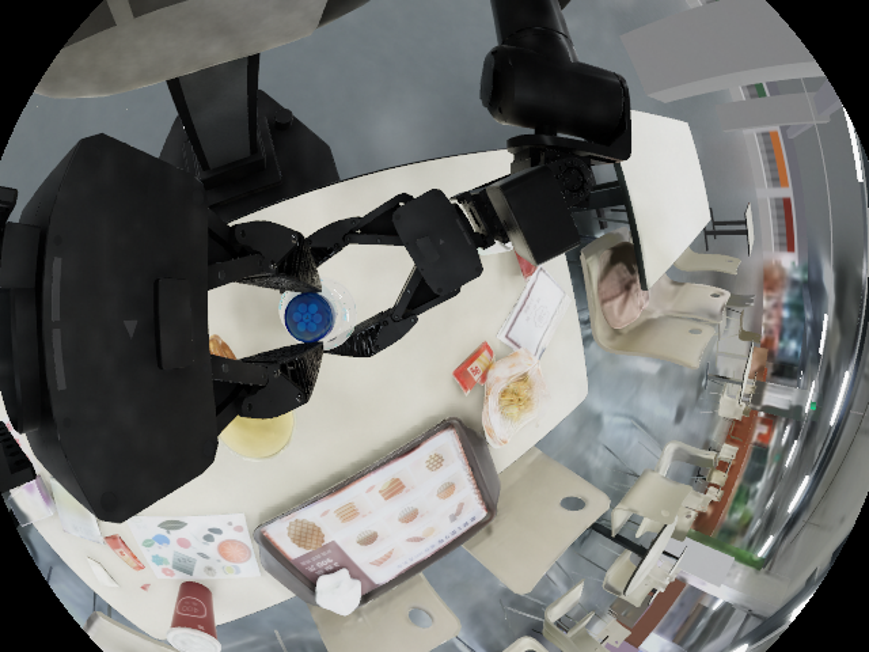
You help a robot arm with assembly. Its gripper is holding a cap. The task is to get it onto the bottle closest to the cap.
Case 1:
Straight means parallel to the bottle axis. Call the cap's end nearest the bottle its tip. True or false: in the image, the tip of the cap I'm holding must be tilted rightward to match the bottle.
False
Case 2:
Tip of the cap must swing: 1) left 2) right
1
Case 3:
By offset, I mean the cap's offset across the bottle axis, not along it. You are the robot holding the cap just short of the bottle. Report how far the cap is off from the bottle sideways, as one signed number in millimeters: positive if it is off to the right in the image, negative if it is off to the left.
-13.2 mm
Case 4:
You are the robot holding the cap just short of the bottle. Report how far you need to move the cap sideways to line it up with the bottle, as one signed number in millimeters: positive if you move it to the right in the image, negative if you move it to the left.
+13.2 mm
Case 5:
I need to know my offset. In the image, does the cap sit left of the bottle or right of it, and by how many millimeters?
Left of it, 13.2 mm
